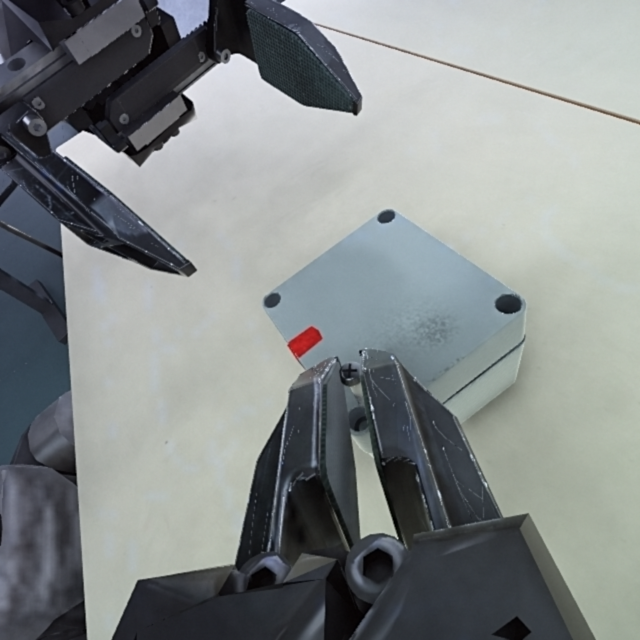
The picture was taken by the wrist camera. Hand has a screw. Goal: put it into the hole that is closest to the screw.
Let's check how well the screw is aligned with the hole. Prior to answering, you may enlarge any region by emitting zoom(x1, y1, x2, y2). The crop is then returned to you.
zoom(300, 350, 410, 460)
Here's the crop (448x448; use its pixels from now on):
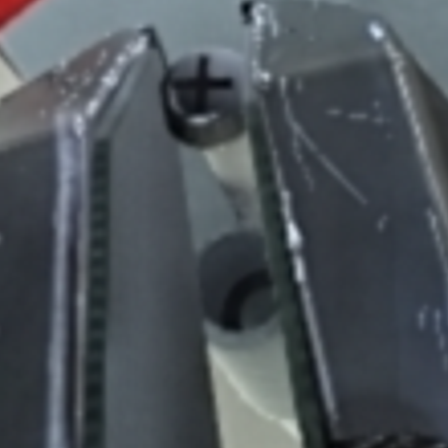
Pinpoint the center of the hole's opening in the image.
[239, 279]
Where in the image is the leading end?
[266, 215]
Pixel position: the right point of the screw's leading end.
[292, 212]
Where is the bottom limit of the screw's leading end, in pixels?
[267, 241]
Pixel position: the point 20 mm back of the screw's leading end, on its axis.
[214, 108]
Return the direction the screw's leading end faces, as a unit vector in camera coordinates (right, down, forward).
[0.27, 0.54, 0.79]
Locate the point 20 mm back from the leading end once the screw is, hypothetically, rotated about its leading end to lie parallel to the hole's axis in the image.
[196, 111]
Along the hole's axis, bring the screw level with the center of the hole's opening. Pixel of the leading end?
[273, 226]
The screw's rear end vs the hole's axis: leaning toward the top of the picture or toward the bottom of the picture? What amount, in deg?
up, 0.1 degrees
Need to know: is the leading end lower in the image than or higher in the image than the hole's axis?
higher
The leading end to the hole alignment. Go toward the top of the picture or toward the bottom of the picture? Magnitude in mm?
down, 4 mm
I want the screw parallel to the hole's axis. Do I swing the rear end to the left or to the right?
left
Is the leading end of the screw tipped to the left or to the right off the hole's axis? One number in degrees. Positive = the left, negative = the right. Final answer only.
3.7
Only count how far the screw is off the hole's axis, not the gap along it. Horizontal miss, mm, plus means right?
3 mm
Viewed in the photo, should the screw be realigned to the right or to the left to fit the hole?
Left
